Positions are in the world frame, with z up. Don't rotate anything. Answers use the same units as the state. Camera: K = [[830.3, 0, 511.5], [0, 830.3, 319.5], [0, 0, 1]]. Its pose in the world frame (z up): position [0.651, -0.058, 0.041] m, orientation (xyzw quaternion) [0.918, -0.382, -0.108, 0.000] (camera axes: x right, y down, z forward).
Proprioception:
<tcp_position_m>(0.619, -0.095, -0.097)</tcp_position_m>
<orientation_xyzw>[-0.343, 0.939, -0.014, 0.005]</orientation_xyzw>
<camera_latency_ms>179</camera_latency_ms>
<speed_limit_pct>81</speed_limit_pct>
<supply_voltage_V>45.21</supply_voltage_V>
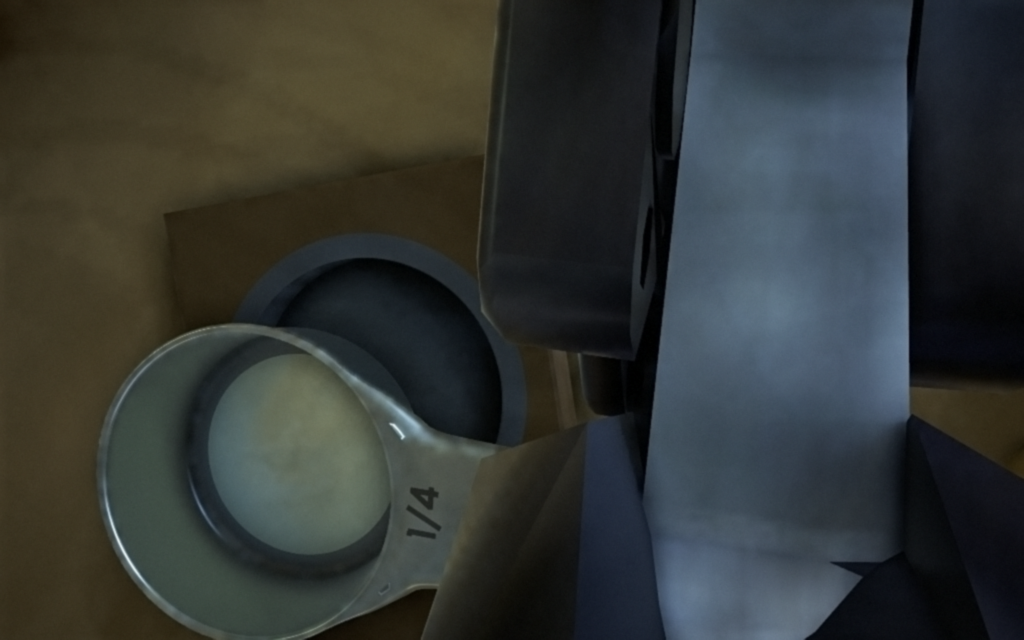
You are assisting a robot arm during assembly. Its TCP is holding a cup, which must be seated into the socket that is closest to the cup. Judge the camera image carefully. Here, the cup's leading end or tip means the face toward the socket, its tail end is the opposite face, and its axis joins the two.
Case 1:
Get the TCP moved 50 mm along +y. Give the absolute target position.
(0.619, -0.045, -0.097)
